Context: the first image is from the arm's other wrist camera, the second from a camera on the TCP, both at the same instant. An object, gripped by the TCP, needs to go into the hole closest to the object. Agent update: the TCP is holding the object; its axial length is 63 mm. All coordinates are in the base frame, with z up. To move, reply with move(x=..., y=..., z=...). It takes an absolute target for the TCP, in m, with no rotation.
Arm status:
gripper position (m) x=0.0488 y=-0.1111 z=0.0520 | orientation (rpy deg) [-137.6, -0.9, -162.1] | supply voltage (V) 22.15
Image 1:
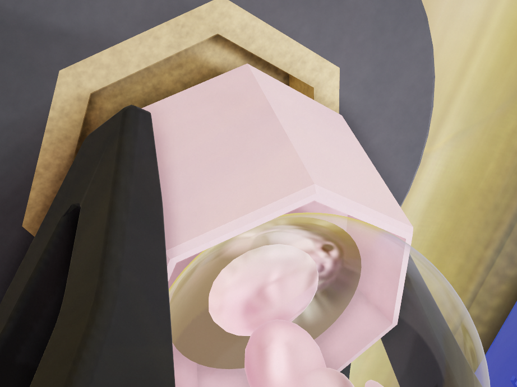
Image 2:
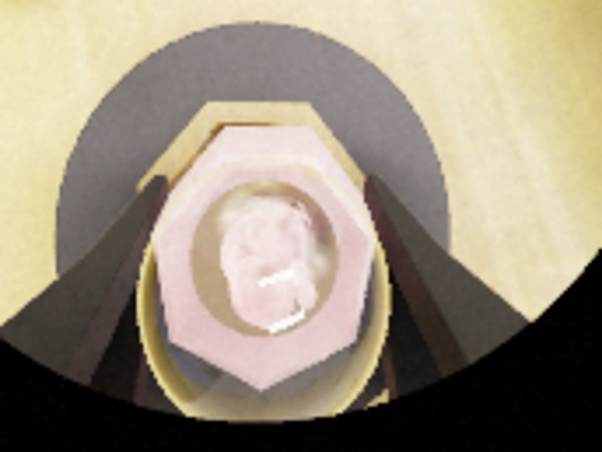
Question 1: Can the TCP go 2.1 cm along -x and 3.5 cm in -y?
move(x=0.0278, y=-0.1461, z=0.0520)
